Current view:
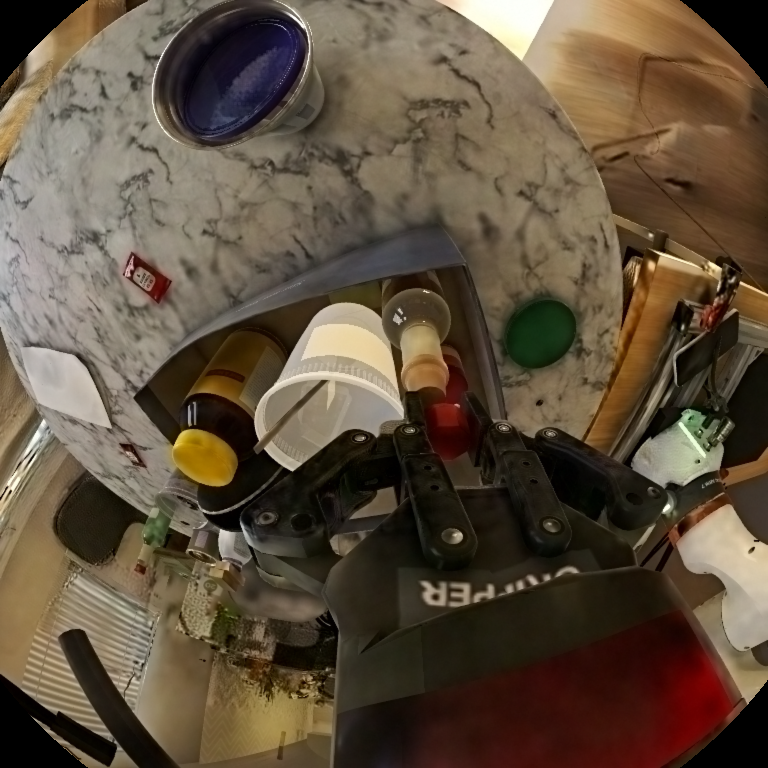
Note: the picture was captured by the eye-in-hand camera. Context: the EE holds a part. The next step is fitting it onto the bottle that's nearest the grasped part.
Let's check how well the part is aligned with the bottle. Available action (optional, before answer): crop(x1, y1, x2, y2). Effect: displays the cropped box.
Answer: crop(380, 360, 490, 470)
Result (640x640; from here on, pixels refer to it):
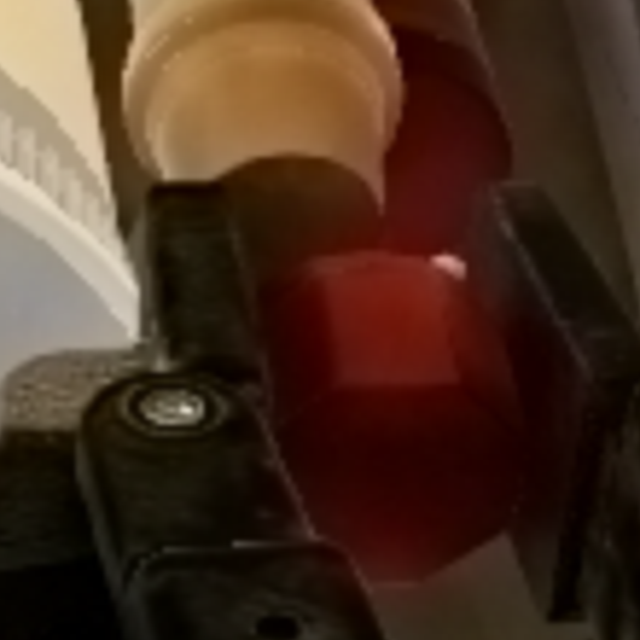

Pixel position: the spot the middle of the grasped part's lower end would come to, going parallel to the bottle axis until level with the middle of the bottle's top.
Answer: [338, 261]

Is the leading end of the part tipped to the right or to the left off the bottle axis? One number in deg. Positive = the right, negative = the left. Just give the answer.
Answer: -1

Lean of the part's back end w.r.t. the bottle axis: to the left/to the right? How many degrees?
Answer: Right, 1°

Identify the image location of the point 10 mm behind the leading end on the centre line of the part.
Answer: [371, 447]

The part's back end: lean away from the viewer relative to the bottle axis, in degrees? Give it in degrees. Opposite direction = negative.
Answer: -1

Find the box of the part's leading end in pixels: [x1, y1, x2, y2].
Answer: [212, 249, 494, 461]

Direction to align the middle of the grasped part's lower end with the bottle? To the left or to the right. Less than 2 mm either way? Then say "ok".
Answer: Left

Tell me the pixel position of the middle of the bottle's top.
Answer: [283, 234]

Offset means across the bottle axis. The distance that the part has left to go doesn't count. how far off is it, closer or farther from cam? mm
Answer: farther, 4.1 mm

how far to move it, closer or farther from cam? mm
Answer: closer, 4.1 mm

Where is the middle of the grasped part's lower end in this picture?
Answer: [355, 361]
